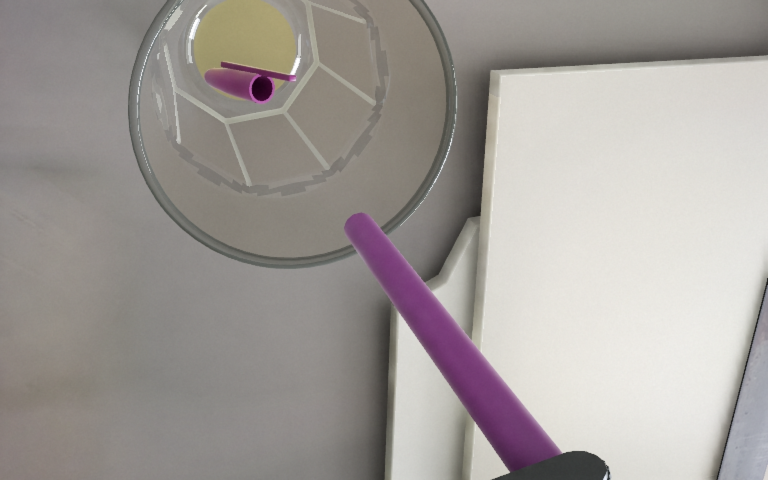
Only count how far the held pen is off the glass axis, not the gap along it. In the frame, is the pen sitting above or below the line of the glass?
Below
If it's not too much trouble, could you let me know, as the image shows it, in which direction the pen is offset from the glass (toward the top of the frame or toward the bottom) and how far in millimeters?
Toward the bottom of the frame, 27.6 mm
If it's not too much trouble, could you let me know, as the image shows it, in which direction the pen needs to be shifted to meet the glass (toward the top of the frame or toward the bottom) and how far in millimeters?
Toward the top of the frame, 27.6 mm
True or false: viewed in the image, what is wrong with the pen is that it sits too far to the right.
True
